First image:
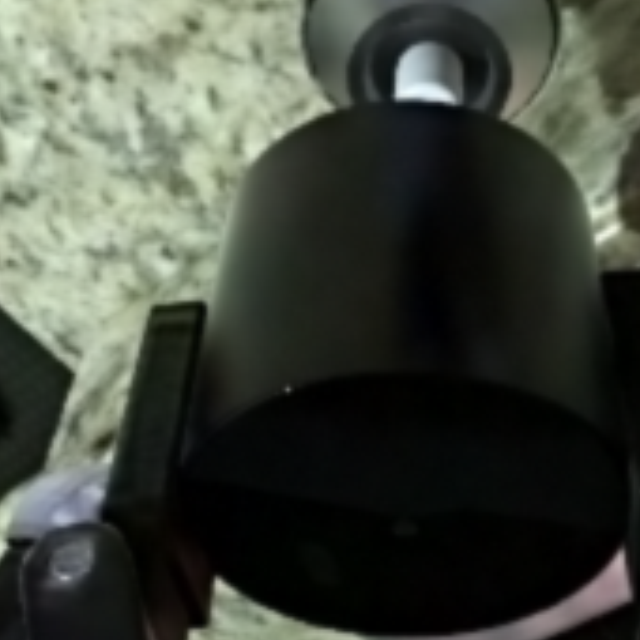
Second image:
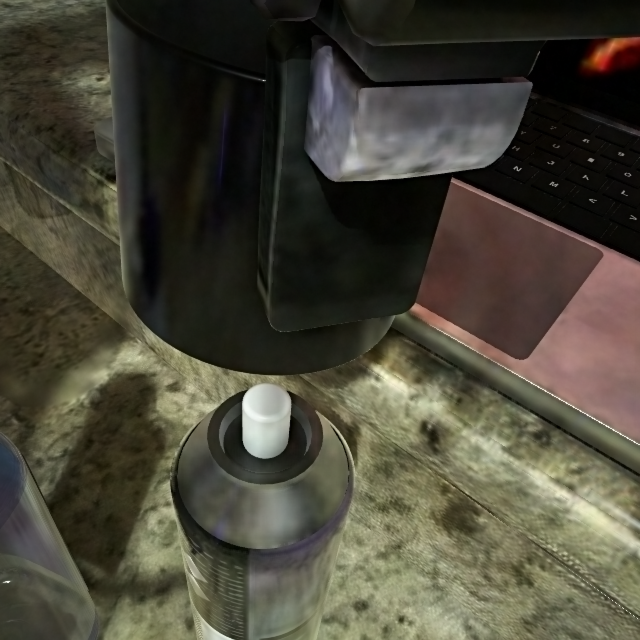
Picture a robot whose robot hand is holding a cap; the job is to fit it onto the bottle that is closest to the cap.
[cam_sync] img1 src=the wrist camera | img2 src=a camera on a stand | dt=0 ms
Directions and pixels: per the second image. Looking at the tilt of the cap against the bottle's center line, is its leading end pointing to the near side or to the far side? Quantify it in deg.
Near side, 2°
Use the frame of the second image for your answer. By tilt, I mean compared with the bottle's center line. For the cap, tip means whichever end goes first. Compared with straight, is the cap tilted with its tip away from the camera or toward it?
It's tilted with its tip toward the camera.
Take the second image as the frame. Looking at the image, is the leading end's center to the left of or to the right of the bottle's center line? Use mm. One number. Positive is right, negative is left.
-1.4
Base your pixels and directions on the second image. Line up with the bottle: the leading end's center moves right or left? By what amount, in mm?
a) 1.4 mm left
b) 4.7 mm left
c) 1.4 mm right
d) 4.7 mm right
c
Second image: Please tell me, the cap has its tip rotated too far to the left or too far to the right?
Too far to the left.
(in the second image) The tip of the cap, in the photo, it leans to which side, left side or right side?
left
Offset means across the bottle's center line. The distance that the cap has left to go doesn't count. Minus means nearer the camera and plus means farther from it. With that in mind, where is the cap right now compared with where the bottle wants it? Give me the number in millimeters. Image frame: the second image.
-2.5 mm
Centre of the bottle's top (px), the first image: [428, 116]
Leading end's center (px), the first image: [408, 252]
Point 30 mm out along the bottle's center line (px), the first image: [425, 214]
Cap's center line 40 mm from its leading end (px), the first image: [406, 481]
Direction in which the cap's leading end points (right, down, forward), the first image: [-0.03, -0.64, 0.77]
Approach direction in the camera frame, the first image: [-0.01, -0.56, 0.83]
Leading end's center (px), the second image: [264, 274]
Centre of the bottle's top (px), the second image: [267, 399]
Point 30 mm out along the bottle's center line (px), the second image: [270, 310]
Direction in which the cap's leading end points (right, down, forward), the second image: [-0.17, 0.73, 0.67]
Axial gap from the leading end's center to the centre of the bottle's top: 42.1 mm
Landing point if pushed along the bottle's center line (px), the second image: [261, 407]
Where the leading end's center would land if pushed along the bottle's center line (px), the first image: [415, 106]
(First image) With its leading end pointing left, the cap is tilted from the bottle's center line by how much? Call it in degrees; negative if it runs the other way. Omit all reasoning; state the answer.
+1
